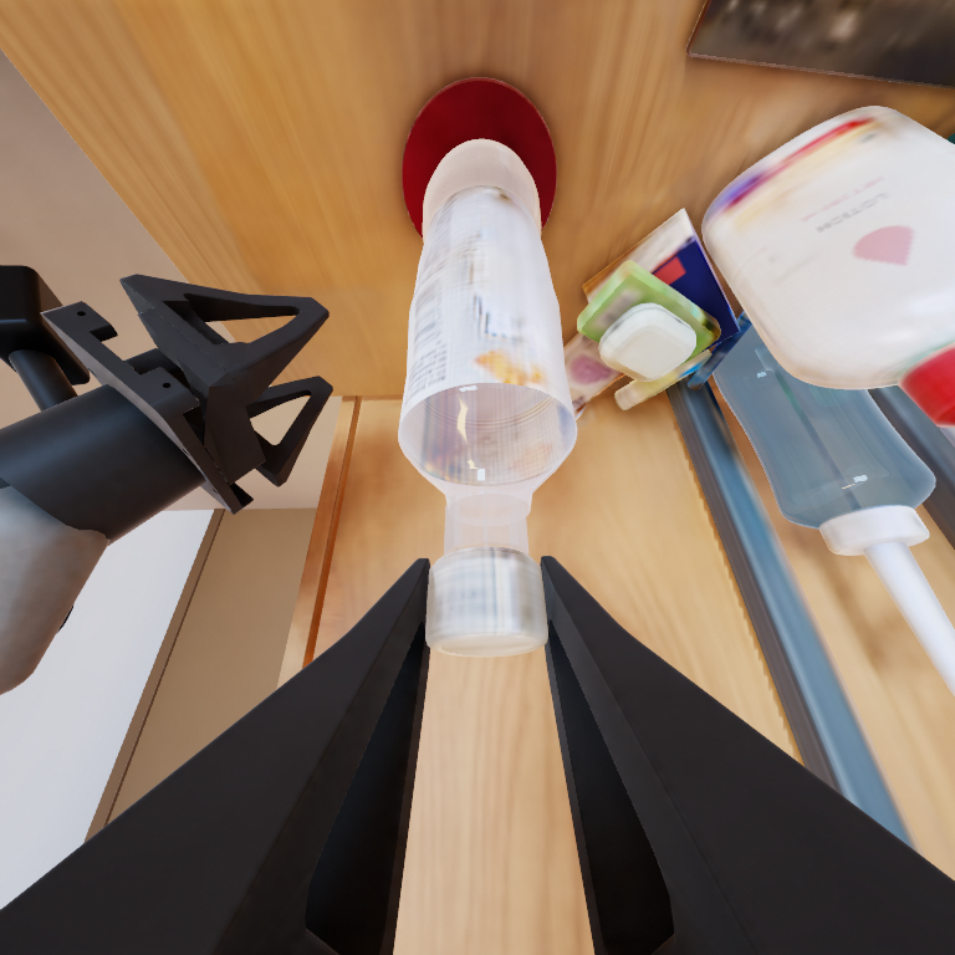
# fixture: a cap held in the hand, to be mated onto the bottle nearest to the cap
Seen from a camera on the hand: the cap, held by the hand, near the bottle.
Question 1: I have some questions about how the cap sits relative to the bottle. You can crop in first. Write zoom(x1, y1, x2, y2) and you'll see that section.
zoom(390, 490, 570, 670)
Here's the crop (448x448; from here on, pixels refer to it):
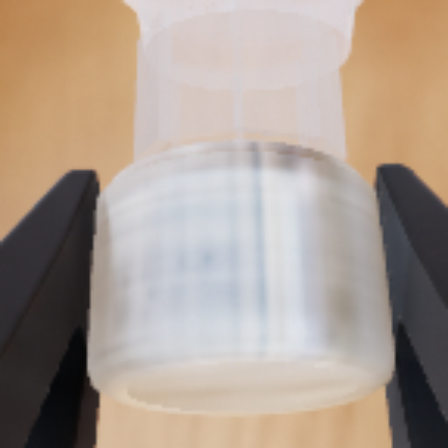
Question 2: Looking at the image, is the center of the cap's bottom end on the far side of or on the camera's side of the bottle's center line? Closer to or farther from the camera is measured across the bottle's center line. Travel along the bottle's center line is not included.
camera's side
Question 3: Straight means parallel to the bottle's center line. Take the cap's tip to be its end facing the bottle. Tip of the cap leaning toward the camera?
No
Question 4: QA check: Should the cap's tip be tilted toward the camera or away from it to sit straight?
The tip should be tilted 8° toward the camera.
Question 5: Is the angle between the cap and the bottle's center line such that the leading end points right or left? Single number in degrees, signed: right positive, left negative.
-1
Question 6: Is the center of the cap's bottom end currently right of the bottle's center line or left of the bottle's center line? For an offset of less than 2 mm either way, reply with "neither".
neither
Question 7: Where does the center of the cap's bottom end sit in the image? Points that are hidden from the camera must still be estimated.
[236, 192]
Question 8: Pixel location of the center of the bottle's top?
[239, 161]
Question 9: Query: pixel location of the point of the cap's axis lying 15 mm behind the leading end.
[240, 340]
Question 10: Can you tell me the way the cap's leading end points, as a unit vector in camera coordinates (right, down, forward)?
[-0.01, -0.80, 0.60]
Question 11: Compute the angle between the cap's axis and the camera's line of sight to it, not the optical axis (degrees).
67 degrees
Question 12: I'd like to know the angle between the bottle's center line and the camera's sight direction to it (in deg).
74 degrees
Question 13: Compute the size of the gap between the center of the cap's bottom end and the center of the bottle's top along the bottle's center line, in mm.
4.8 mm
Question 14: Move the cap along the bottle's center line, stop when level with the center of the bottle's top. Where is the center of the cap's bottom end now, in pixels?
[235, 148]
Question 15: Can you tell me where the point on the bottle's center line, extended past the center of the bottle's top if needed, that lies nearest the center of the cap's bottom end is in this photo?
[240, 203]
